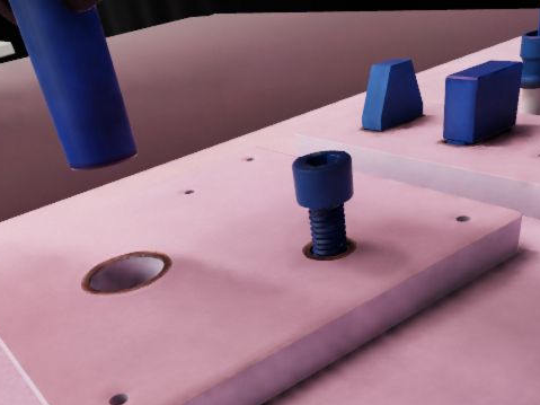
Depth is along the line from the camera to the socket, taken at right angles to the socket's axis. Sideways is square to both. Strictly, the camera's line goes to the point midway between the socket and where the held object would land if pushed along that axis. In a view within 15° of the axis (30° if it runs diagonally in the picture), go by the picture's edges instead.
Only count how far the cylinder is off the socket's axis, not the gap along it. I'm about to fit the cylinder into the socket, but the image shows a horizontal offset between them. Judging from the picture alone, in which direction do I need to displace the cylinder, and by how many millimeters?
Left, 3.8 mm.
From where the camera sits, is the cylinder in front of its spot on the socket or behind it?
behind
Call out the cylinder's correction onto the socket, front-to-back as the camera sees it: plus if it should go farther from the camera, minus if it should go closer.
-7.4 mm
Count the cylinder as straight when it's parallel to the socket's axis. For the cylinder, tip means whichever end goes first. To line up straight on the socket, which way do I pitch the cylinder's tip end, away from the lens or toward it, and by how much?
Away from the lens, 4.3°
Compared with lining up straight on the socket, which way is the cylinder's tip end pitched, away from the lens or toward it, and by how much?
Toward the lens, 4.3°
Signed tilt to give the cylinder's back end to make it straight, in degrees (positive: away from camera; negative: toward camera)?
-4.3°
